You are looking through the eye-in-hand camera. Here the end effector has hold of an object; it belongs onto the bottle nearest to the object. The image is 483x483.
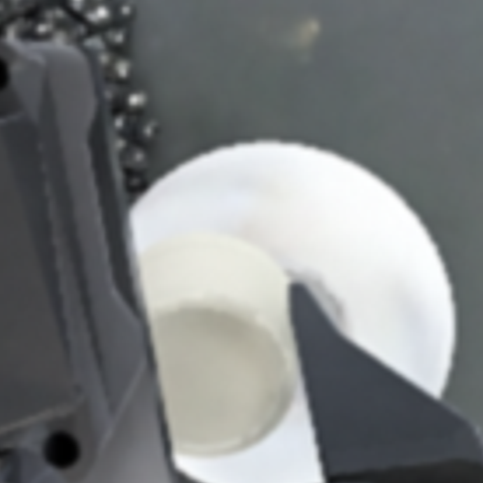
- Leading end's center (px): [205, 315]
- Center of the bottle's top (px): [283, 335]
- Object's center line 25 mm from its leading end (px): [199, 380]
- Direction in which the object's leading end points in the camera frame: [0.05, -0.29, 0.95]
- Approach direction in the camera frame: [0.04, 0.09, 0.99]

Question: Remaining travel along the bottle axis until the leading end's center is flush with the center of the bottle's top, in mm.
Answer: Can't tell exactly when looking along the axis: probably 0 to 15 mm. A look from the side would settle it.
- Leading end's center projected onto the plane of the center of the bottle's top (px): [207, 310]

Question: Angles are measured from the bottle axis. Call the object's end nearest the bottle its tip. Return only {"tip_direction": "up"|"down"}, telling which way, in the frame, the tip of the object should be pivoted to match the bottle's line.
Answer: {"tip_direction": "down"}

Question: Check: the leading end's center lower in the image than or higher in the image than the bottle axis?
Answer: Higher

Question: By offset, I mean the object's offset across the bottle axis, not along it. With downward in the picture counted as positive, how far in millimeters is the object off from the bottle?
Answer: -5.4 mm
